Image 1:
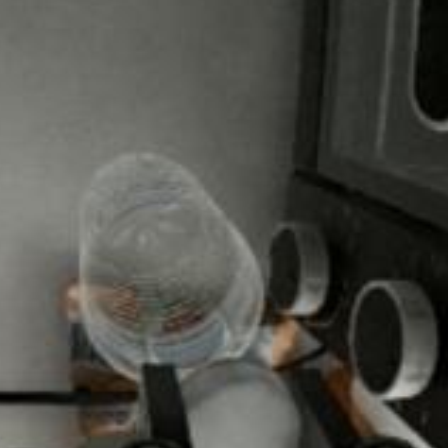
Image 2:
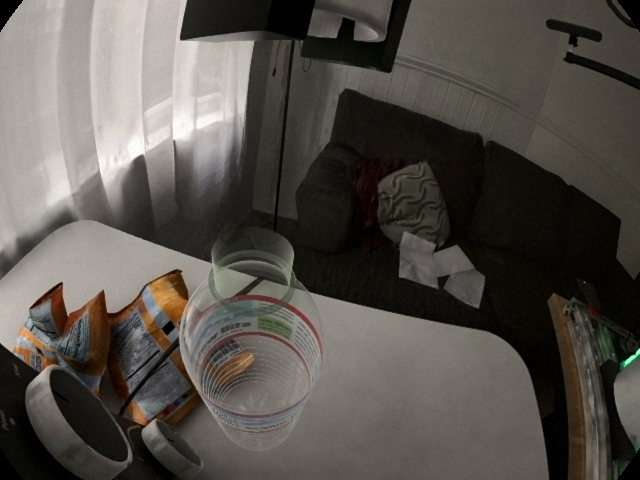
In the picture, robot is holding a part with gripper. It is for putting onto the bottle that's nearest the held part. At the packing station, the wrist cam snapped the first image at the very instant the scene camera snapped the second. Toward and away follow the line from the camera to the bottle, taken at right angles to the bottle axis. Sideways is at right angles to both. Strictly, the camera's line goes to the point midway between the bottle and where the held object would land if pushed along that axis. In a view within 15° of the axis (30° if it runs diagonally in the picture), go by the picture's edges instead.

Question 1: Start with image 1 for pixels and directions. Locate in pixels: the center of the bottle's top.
(186,336)
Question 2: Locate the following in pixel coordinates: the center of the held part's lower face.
(230,416)
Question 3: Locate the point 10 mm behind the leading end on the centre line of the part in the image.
(237,440)
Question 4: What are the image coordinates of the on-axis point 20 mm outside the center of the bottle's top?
(196,363)
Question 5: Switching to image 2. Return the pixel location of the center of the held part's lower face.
(310,25)
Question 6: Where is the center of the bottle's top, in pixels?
(252,277)
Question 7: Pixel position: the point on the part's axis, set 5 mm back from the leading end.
(315,1)
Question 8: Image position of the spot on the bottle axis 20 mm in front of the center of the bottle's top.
(253,225)
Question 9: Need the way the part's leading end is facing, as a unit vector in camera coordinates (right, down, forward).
[-0.17, 0.80, 0.57]
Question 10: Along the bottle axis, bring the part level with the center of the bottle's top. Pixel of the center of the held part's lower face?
(274,292)
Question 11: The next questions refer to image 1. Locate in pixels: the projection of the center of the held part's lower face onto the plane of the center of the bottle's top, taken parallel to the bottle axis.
(187,307)
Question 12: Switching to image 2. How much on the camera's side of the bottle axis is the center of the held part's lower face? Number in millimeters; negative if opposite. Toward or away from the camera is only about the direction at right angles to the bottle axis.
+5.7
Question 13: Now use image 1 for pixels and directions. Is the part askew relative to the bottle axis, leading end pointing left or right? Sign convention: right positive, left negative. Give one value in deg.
+1
